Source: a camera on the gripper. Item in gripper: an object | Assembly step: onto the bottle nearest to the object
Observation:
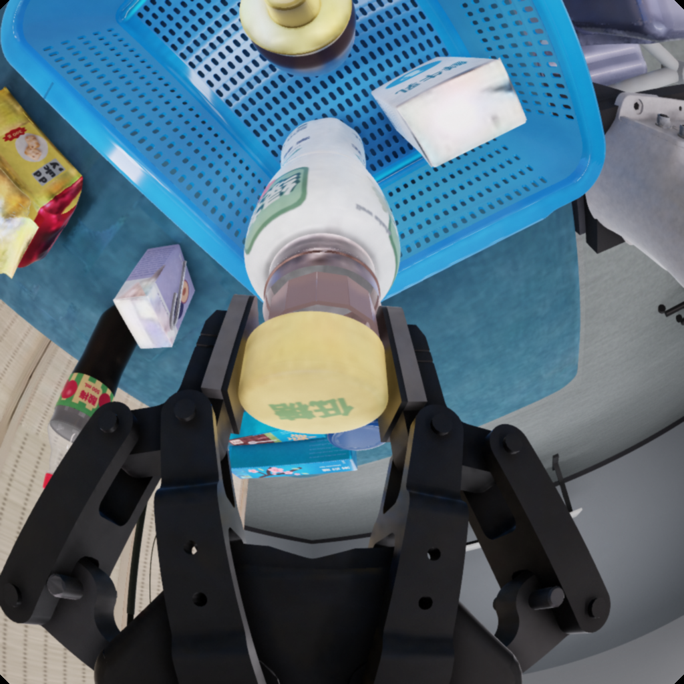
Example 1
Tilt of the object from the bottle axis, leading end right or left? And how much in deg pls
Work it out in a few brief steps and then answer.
Leading end at (314, 357)
10 mm back along its center line: (313, 387)
If it were straight, that would be at (314, 385)
The difference has a component of 0.9 px left
At about 3.66 px/mm, that's 0.9 / 3.66 = 0.2 mm
Its rear end leans asin(0.2 / 10) = 1° that way, so its leading end points right
Answer: Right, 1 deg
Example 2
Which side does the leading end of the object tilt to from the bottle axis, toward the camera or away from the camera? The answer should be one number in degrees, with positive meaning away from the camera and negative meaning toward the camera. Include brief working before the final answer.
If it were straight, the object would be seen about 50° from end-on
It's seen about 56° from end-on
Its rear end leans 56 - 50 = 6° away from the camera, so its leading end points toward the camera
Answer: -6
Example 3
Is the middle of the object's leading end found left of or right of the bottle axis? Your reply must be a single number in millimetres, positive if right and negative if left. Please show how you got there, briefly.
Leading end at (314, 357), bottle at (322, 344)
Gap along the axis ≈ 4.6 mm
Pushed straight on, it lands at (314, 345)
Its miss has a component of 7.3 px left
Scale that way ≈ 3.33 px/mm
Offset = 7.3 / 3.33 = 2.2 mm
Answer: -2.2
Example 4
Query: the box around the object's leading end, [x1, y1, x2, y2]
[245, 310, 384, 389]
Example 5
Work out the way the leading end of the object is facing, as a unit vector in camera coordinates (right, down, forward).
[-0.01, -0.80, 0.59]
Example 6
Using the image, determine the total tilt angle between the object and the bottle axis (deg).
6 deg
